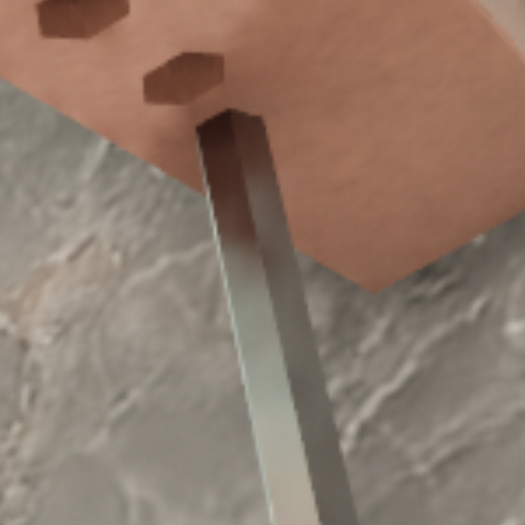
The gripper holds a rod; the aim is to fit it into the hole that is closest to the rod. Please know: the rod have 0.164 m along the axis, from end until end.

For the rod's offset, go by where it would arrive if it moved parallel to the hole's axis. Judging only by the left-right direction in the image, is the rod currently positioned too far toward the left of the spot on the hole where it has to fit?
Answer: No

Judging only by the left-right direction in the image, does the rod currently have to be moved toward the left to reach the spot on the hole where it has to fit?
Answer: Yes

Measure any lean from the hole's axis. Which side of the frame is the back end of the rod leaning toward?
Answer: Left

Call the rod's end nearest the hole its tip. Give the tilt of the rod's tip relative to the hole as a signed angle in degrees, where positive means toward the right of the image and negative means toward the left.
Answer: +7°

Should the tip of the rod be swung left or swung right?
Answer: It should be swung left.

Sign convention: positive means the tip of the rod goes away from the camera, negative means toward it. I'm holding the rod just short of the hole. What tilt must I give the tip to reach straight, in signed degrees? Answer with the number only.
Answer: -15

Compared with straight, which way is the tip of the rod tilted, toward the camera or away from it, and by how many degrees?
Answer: Away from the camera, 15°

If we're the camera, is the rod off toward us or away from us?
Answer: away from us

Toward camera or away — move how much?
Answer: 3.9 mm toward the camera.
